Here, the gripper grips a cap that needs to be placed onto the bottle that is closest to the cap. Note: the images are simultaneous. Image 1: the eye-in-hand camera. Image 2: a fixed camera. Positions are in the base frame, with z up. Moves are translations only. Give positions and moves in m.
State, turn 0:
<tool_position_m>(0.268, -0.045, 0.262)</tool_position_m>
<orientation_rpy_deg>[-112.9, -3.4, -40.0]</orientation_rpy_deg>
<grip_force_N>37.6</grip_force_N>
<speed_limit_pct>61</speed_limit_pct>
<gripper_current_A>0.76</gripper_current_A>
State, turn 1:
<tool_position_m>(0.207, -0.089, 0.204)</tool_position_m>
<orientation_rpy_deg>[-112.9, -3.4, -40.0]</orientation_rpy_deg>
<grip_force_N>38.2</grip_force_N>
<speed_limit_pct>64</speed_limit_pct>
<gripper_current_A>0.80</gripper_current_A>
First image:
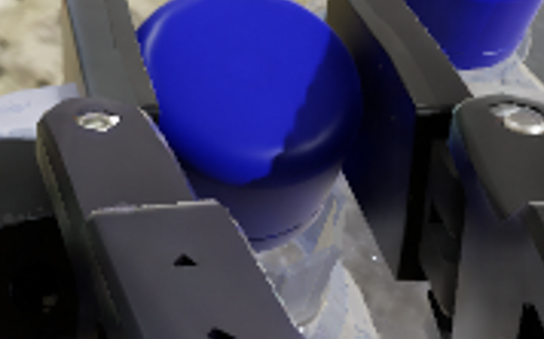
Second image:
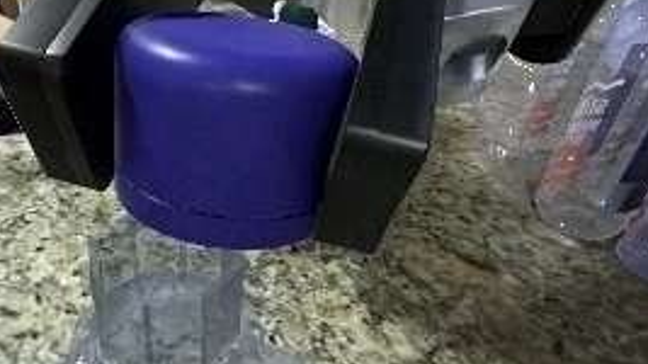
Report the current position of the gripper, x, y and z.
(0.207, -0.089, 0.204)
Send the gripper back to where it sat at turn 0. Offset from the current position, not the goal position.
(0.061, 0.044, 0.058)
